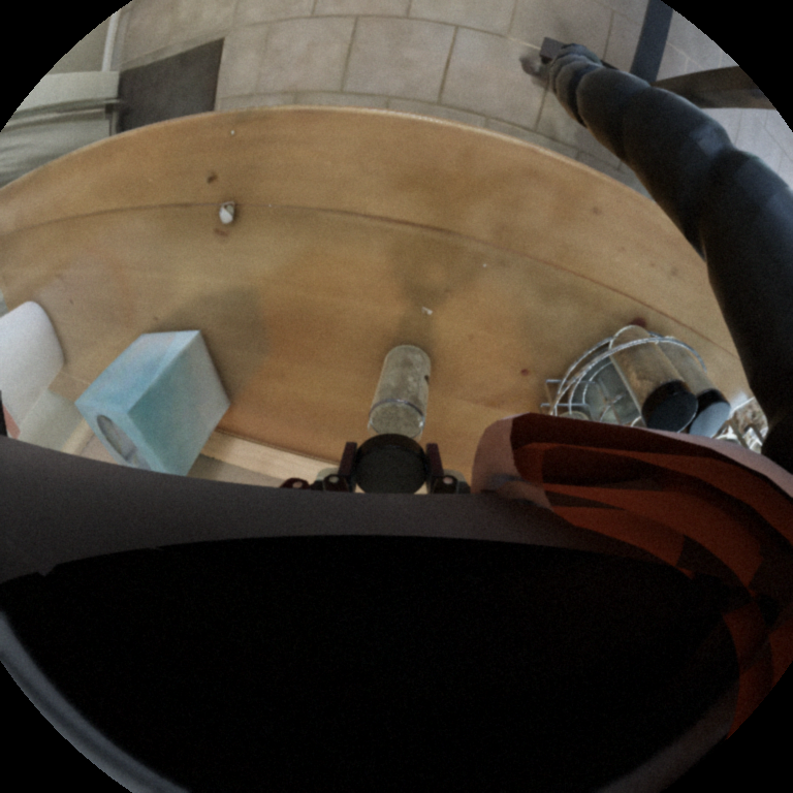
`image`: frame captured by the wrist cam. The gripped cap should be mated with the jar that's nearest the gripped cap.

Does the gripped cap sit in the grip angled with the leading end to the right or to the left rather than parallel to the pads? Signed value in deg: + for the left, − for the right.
1.0
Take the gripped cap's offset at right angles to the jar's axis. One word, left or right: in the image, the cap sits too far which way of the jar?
right
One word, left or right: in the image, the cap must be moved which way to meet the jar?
left
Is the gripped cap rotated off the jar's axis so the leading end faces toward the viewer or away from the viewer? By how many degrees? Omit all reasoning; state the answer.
12.8° away
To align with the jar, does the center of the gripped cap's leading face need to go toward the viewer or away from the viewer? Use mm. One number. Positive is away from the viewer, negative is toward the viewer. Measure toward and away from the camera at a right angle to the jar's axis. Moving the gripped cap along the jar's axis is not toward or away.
13.1
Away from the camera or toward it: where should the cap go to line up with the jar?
Away from it
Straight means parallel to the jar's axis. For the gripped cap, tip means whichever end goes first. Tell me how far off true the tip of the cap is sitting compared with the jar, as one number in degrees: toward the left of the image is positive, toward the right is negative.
7.6°
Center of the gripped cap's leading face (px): (390, 461)
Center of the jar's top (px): (394, 431)
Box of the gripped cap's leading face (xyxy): [354, 433, 425, 487]
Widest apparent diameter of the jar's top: 55 px
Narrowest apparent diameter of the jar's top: 37 px
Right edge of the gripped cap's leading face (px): (425, 465)
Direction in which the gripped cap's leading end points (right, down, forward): [-0.02, -0.49, 0.87]
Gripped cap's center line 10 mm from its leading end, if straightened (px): (387, 474)
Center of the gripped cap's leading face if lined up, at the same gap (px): (386, 473)
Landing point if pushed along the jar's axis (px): (398, 419)
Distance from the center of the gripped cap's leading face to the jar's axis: 13.1 mm
